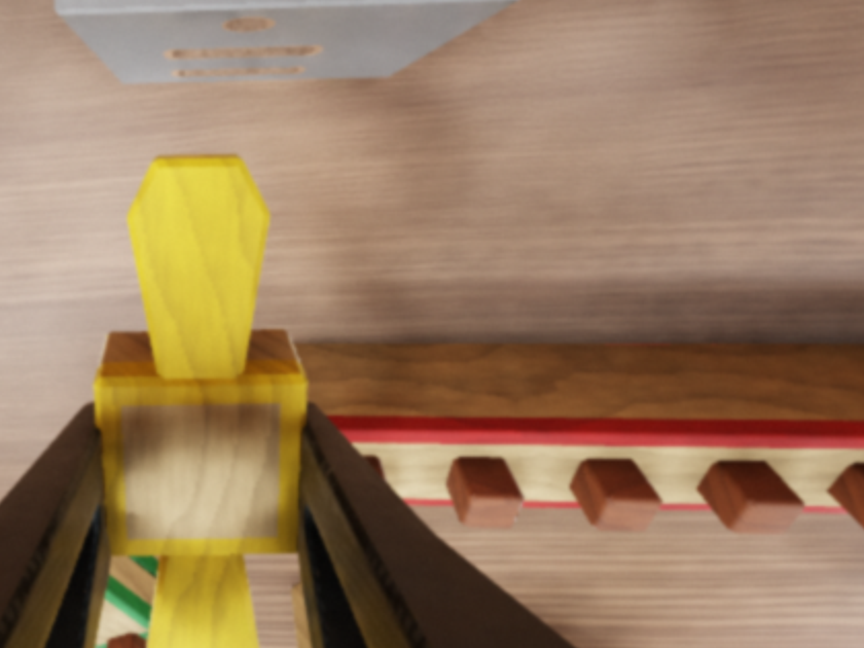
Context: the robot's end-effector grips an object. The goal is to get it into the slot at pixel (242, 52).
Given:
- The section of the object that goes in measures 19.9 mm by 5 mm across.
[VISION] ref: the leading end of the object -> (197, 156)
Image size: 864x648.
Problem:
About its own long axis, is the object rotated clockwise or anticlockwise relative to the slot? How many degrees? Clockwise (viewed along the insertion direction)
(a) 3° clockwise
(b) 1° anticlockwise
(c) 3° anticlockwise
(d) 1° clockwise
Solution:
a
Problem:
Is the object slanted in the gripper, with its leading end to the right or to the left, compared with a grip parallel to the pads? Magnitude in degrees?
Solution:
1° left
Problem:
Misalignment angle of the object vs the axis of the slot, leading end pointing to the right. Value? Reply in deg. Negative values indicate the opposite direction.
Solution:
1
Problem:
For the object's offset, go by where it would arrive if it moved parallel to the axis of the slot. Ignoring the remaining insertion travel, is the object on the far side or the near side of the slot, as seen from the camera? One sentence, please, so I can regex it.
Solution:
It is on the near side.
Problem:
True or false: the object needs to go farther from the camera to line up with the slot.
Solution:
True
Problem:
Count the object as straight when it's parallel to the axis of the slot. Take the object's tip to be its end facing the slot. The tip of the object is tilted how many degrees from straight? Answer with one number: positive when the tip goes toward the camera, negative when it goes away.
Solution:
+13°
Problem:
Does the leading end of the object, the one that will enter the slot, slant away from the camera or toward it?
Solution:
toward
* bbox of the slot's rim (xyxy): [171, 46, 315, 58]
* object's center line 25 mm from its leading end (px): (199, 323)
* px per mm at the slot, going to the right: 6.8
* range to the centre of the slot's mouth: 8.5 cm
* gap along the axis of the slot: 15.4 mm
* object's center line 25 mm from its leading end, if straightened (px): (200, 337)
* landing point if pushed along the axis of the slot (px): (195, 45)
